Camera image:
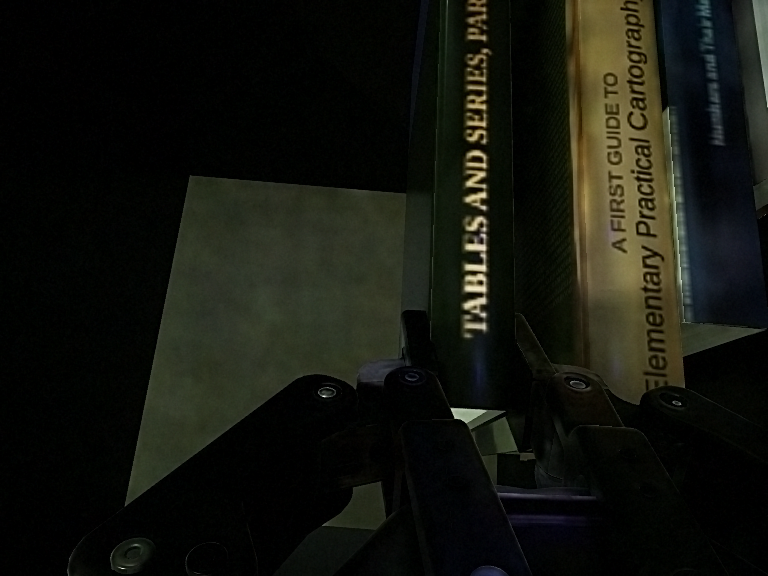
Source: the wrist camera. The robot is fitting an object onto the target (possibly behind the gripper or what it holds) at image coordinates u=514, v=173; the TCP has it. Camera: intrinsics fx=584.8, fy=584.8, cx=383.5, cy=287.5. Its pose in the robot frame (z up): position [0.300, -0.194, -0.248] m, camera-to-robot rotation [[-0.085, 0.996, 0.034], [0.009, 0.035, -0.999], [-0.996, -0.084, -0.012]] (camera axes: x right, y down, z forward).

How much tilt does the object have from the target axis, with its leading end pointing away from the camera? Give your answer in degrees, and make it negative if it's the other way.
0.3

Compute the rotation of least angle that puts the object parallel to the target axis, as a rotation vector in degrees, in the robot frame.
[0, -1, 0]
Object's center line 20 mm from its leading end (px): (420,165)

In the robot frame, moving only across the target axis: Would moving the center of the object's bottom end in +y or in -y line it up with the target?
-y

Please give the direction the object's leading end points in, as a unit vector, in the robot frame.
[-0.02, 0.00, -1.00]

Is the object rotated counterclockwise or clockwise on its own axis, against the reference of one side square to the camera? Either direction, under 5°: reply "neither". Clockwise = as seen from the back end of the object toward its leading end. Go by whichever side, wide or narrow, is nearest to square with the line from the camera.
Counterclockwise
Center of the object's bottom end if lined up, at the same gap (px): (463,169)

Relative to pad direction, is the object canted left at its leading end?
No
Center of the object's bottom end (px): (465,168)
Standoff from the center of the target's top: 23.4 mm
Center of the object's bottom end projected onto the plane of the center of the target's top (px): (517,173)

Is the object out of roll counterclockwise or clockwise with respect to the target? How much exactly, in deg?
Counterclockwise, 1.0°

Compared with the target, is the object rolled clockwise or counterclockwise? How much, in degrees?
Counterclockwise, 1.0°
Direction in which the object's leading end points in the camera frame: [1.00, 0.06, 0.01]

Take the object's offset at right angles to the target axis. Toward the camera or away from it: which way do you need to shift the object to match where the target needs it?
Away

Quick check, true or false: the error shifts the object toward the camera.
True
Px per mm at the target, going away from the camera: 0.5

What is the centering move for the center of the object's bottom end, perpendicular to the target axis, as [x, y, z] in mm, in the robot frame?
[-1.1, -6.6, 0.0]

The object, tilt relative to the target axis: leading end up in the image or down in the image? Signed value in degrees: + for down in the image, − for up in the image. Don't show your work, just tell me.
-1.2
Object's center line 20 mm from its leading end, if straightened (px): (420,164)
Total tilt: 1.2°
